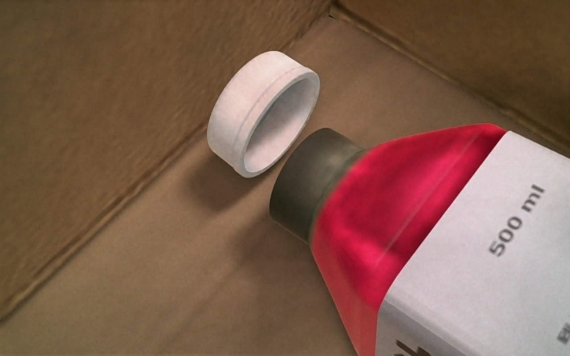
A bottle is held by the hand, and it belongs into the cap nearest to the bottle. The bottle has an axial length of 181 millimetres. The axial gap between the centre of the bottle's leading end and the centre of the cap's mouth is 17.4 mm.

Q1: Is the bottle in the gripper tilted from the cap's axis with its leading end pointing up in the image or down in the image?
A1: Down
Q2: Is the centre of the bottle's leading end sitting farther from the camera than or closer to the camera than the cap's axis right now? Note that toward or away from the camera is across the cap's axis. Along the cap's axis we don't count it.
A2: Closer
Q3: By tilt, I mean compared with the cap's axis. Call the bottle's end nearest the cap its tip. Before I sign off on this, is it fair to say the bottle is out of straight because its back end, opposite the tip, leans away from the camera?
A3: No
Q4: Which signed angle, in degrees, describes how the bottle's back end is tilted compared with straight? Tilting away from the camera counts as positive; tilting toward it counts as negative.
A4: -9°
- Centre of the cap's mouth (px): (281, 126)
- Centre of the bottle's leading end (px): (305, 176)
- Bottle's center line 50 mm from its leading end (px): (442, 261)
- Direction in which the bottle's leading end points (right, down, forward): [-0.76, -0.48, 0.43]
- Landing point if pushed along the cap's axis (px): (264, 146)
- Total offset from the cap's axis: 0.0089 m
